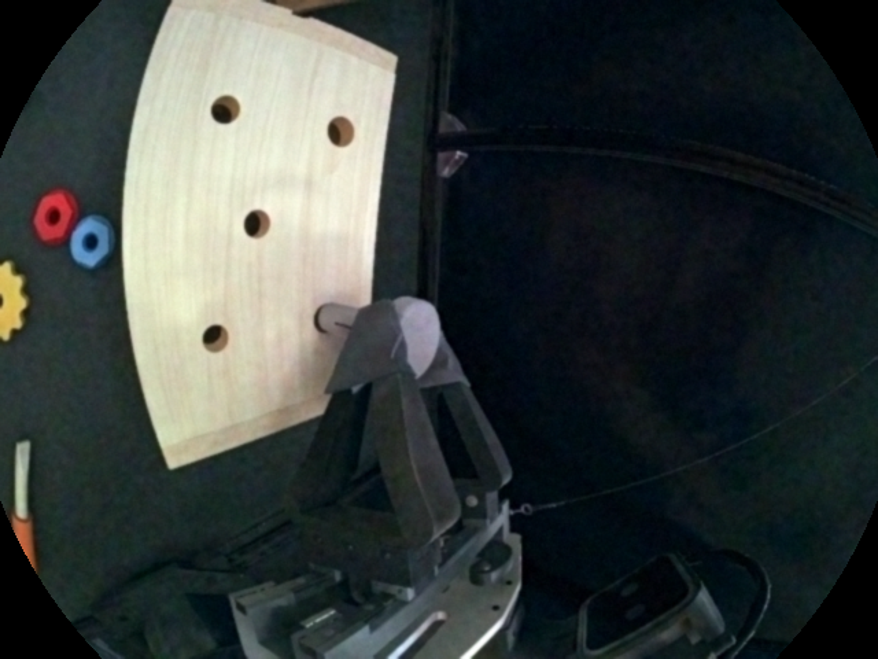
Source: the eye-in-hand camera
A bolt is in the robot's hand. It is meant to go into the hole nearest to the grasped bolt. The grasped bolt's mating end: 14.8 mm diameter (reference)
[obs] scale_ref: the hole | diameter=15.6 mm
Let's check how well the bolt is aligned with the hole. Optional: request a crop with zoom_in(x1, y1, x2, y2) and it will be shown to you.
zoom_in(240, 230, 380, 370)
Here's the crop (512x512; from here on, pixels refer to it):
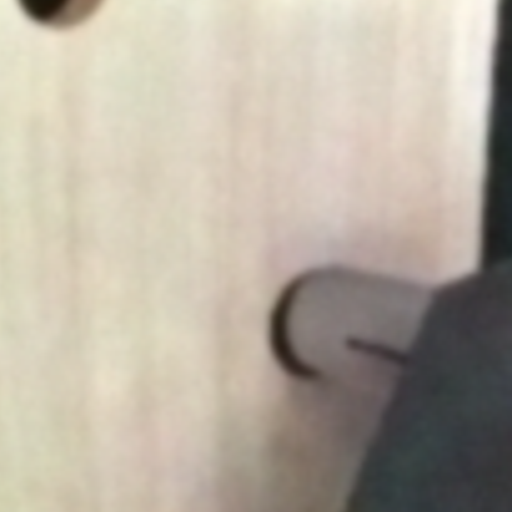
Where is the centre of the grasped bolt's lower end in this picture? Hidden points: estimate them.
(326, 317)
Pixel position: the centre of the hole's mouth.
(316, 323)
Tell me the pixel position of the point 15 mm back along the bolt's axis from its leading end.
(401, 339)
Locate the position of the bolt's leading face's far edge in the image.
(360, 332)
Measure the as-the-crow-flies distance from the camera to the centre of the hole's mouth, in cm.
16.9 cm
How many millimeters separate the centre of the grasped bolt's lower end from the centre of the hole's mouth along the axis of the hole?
4 mm
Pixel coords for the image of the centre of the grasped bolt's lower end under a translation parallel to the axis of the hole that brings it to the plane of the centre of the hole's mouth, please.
(311, 310)
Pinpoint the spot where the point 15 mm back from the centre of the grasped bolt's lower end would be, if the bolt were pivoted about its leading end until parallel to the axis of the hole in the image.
(390, 345)
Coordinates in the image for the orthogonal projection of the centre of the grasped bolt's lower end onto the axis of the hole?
(331, 330)
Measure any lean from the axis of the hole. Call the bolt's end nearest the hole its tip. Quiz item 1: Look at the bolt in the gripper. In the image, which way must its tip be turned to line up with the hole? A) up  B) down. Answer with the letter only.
A
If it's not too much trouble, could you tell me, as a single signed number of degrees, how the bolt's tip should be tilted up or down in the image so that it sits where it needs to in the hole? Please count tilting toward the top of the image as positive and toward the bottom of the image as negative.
+5°
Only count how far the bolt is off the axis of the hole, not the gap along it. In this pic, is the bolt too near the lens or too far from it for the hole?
Too near
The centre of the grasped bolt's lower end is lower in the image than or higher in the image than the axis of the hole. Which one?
higher
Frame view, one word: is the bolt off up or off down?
up
